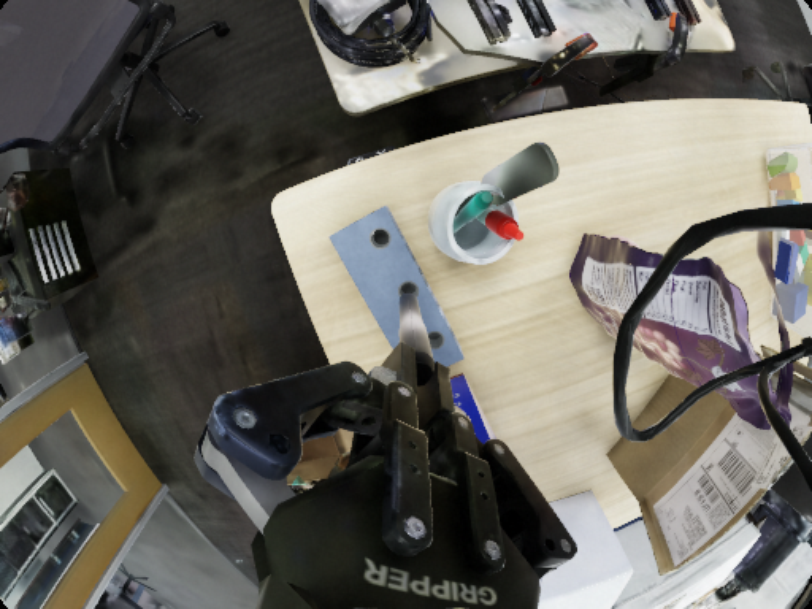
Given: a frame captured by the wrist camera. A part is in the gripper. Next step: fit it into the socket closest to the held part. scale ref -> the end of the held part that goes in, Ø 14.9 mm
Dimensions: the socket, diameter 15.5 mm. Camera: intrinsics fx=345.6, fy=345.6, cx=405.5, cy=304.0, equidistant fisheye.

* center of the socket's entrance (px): (408, 291)
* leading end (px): (408, 301)
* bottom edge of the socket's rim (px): (408, 299)
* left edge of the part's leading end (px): (398, 301)
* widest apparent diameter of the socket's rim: 18 px
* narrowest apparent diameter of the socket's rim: 17 px
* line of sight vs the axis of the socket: 15°

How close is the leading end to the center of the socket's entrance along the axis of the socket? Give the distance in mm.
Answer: Can't tell exactly when looking along the axis: probably 27 to 58 mm. A look from the side would help.
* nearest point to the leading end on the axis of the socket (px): (408, 301)
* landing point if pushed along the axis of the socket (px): (408, 291)

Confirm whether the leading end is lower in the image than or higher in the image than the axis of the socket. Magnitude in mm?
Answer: 0.0 mm

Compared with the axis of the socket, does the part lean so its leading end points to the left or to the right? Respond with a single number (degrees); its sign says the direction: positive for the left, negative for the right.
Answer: 3

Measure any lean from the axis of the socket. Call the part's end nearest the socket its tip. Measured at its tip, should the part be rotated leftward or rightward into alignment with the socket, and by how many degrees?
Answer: Rightward, 3°

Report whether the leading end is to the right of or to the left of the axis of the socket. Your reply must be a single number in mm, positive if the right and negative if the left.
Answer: -0.2

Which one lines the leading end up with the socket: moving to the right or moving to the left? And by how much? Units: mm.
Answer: 0.2 mm right
